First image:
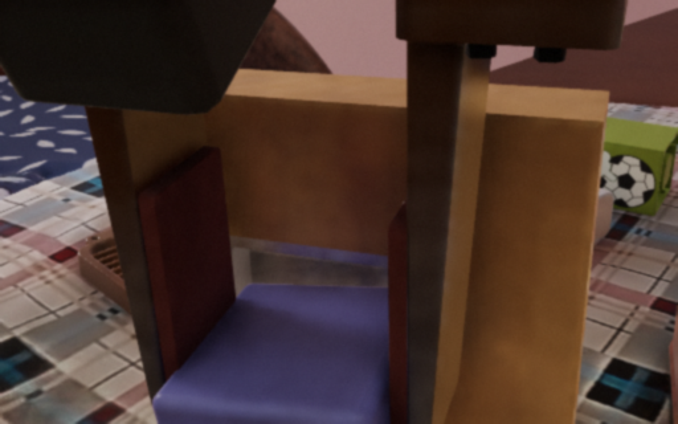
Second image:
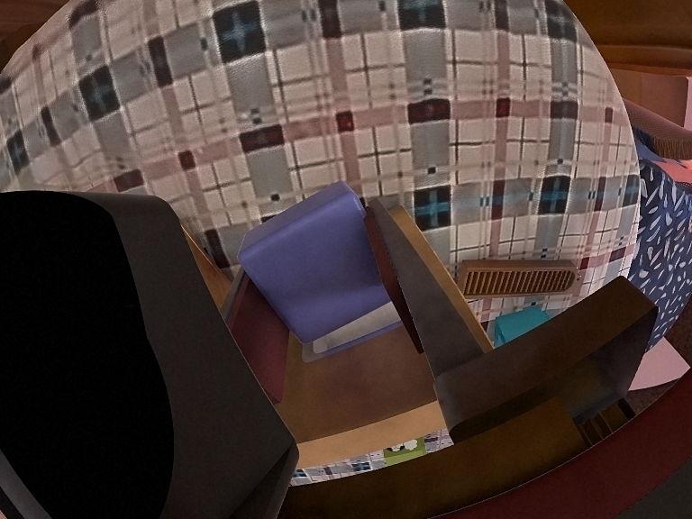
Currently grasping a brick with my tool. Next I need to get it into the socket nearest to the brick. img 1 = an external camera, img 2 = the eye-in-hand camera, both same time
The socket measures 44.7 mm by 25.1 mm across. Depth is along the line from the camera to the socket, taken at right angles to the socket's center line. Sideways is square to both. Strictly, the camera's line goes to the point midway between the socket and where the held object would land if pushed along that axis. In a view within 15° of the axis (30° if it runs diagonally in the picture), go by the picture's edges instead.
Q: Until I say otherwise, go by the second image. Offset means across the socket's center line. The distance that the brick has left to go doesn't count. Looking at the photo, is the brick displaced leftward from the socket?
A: Yes
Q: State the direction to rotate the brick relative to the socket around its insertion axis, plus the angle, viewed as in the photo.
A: clockwise, 7°
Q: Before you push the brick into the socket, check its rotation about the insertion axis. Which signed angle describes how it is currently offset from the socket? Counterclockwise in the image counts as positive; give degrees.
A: +7°
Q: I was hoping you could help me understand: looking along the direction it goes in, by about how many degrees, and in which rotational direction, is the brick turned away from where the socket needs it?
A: 7° counterclockwise
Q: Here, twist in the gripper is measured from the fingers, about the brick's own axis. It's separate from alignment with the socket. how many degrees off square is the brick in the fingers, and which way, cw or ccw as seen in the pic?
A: 8° ccw
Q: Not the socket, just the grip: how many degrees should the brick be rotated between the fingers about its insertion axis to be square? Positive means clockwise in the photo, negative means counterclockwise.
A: 8°
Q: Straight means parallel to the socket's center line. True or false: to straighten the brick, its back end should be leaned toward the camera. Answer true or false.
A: true
